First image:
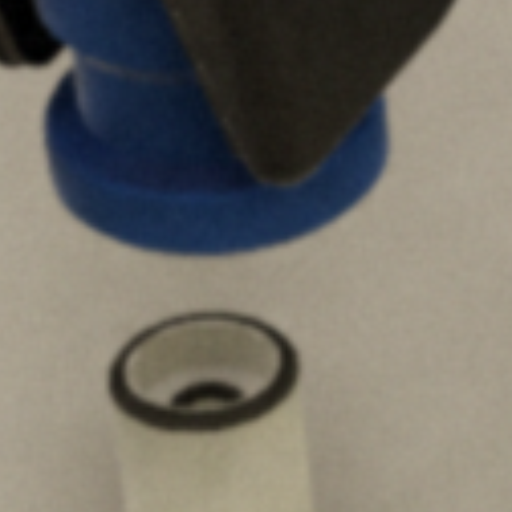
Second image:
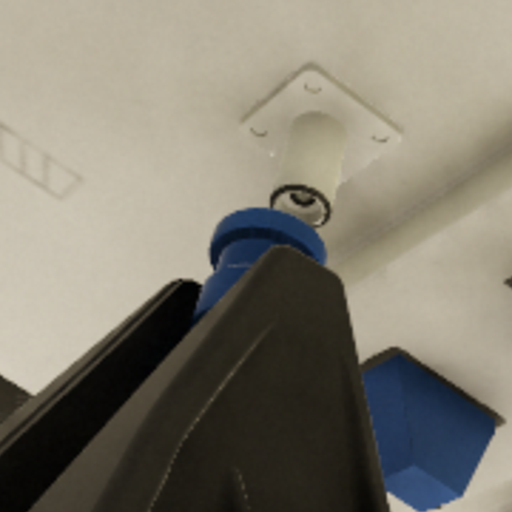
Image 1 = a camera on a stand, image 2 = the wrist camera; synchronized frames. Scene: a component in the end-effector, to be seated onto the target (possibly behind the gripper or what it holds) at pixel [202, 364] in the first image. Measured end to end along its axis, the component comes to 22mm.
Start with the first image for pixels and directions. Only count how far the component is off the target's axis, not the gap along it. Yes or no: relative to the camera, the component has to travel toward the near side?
Yes
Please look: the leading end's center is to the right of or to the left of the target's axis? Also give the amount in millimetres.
Right, 1.8 mm
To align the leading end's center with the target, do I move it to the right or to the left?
Left
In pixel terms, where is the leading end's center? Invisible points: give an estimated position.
(220, 164)
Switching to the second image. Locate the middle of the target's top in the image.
(299, 209)
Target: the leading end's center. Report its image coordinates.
(270, 245)
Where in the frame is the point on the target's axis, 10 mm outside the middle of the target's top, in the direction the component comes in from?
(285, 267)
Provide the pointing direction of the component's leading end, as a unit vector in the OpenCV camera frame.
[0.22, -0.61, 0.76]
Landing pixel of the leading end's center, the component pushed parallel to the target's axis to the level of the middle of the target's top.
(283, 196)
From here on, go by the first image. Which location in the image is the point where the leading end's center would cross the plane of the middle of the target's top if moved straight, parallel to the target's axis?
(238, 327)
